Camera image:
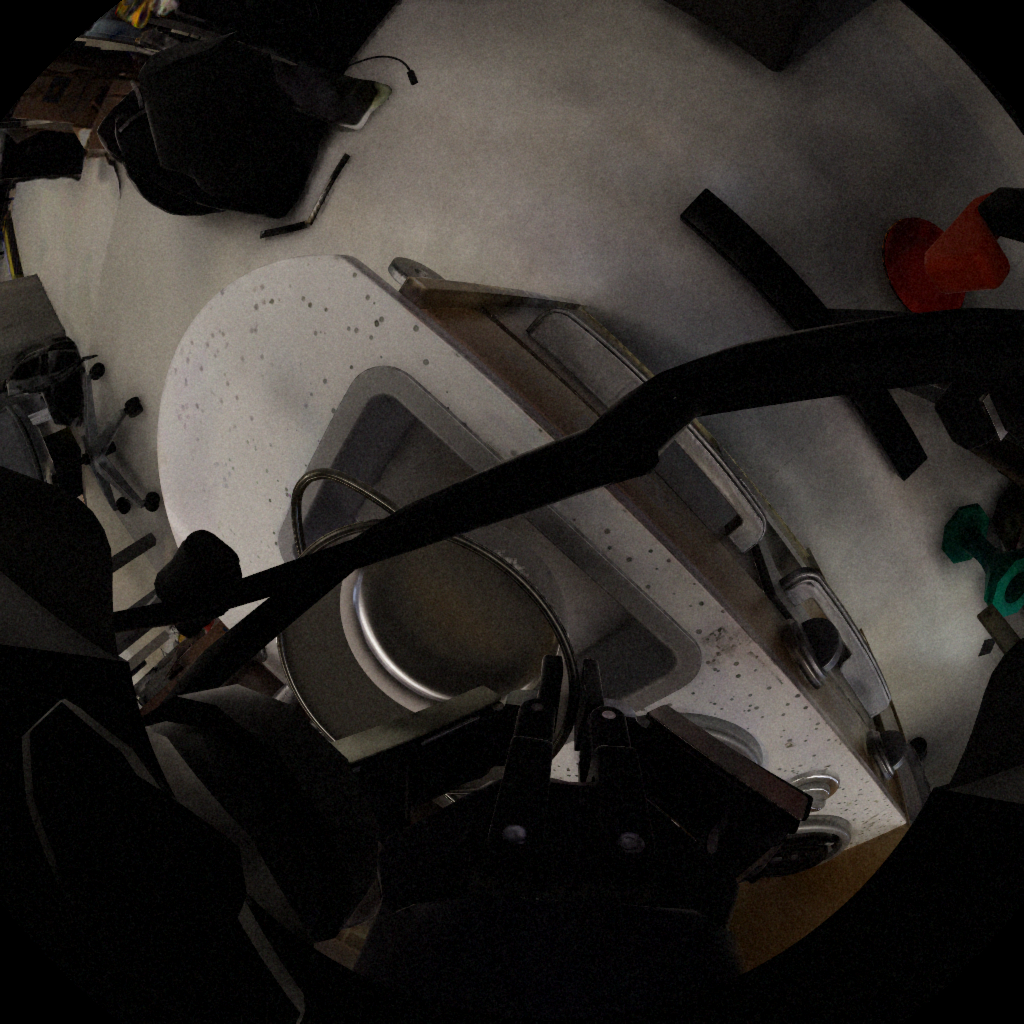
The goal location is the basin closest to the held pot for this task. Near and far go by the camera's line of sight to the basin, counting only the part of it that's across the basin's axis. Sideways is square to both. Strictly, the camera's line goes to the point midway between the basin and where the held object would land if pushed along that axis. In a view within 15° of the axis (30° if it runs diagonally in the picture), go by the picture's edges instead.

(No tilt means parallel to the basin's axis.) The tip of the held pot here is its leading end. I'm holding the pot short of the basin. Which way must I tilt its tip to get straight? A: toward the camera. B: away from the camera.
A
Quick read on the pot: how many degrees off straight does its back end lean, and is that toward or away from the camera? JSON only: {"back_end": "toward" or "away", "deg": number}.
{"back_end": "toward", "deg": 16}
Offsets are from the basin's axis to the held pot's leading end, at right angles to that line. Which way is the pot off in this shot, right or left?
It's off to the right.
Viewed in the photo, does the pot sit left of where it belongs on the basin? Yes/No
No
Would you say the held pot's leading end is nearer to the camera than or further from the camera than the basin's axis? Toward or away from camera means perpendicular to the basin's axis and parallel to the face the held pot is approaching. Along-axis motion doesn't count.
Nearer
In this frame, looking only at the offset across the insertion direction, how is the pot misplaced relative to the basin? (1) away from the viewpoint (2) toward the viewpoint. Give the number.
2
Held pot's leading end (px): (454, 617)
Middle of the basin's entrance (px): (457, 610)
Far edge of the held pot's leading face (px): (411, 680)
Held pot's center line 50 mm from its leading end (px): (419, 667)
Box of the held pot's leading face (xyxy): [365, 520, 555, 699]
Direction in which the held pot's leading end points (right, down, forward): [0.18, -0.20, 0.96]
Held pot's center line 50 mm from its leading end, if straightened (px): (409, 685)
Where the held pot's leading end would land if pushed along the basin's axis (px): (476, 585)
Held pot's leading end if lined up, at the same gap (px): (435, 642)
